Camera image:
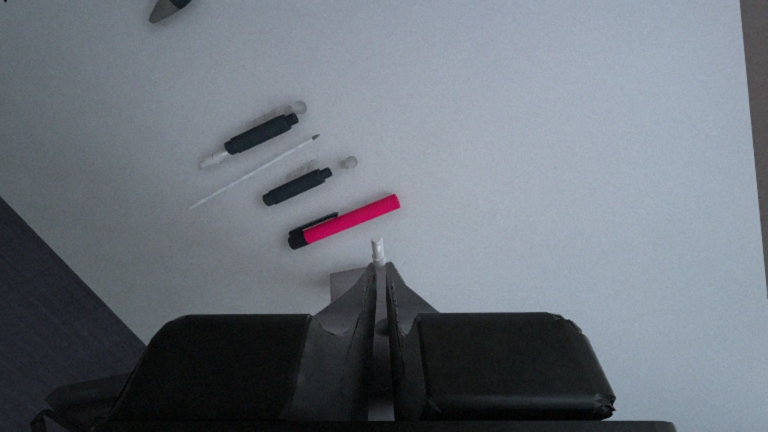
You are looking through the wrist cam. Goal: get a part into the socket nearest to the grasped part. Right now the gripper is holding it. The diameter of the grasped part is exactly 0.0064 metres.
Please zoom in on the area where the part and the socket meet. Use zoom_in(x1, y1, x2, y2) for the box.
zoom_in(330, 190, 490, 350)
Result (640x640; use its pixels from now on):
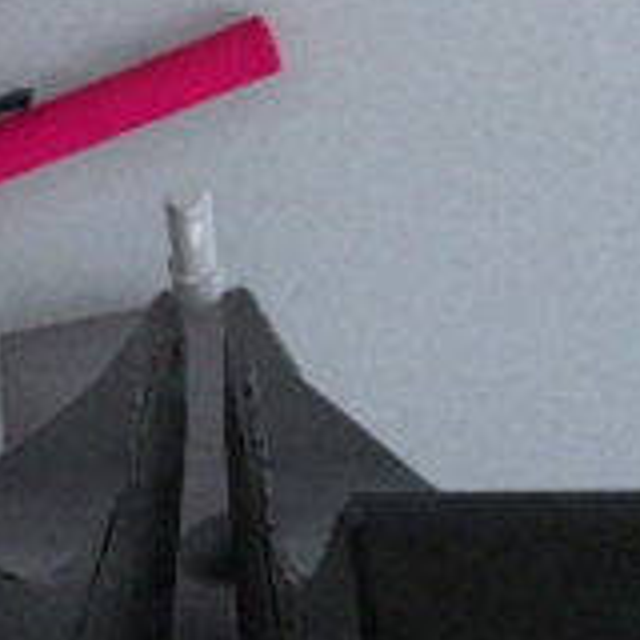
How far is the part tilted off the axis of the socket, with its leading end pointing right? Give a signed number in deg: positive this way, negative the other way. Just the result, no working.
0
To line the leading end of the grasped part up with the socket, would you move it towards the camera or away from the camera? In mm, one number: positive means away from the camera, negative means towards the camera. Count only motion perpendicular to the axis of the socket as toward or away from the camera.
-8.1
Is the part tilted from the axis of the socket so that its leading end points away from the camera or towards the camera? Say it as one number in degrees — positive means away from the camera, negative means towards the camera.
26
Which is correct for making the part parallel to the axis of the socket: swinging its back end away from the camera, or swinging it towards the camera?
away
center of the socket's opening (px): (231, 547)
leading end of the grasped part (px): (200, 310)
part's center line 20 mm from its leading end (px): (188, 207)
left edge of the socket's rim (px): (185, 554)
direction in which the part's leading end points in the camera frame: [0.06, 0.70, 0.71]
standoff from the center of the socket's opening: 29.6 mm
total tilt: 26°
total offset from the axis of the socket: 8.1 mm
